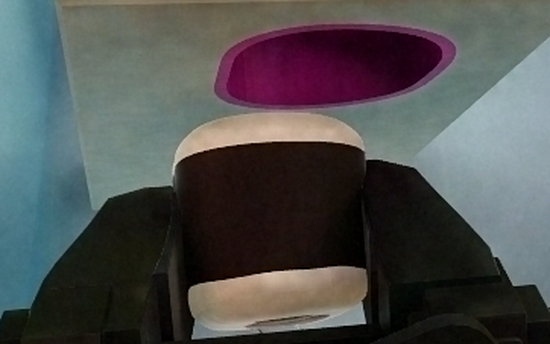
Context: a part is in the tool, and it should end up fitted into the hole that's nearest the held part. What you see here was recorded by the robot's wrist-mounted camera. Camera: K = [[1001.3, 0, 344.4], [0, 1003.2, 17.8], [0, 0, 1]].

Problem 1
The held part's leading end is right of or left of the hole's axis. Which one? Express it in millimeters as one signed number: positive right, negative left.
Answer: -13.3
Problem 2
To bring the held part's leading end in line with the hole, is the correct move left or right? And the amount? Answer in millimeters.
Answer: 13.3 mm right
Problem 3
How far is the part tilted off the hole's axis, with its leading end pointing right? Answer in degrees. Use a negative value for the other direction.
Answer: -1
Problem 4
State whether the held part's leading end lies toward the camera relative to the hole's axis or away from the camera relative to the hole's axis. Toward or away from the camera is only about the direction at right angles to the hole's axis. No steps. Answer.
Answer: away
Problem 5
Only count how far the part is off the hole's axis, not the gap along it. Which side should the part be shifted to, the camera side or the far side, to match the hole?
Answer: The camera side, 5.8 mm.
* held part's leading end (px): (261, 130)
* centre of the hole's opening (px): (330, 70)
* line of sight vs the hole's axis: 73°
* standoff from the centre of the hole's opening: 8.3 mm
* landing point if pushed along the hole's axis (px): (258, 86)
